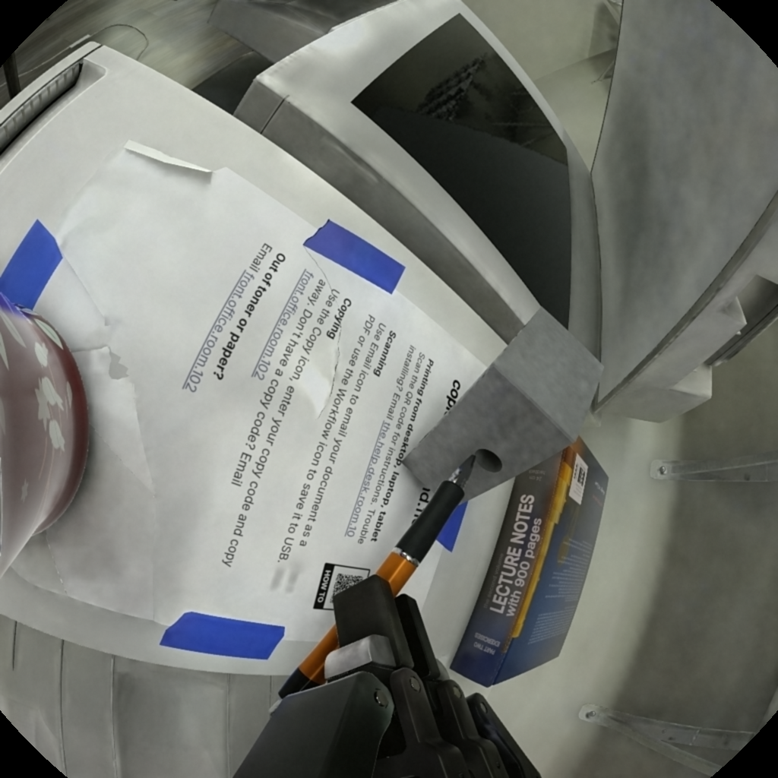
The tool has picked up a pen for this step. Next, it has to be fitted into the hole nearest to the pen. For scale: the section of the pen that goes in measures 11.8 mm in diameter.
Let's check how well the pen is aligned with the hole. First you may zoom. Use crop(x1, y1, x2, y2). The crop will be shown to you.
crop(420, 400, 570, 550)
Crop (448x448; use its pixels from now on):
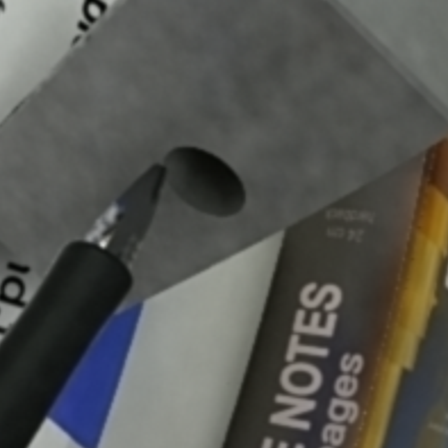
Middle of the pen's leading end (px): (160,168)
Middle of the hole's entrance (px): (203,182)
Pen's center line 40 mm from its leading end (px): (16,386)
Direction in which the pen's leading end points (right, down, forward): [0.58, -0.66, 0.48]
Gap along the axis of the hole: 2 mm
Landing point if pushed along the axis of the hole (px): (168,158)
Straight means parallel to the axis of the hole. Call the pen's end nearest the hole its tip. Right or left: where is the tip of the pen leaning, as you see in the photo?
left
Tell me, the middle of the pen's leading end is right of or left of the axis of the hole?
Left
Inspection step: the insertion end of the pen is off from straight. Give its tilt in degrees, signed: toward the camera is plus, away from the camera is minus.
7°
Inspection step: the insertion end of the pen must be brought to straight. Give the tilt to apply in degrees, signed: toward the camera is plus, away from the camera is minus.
-7°
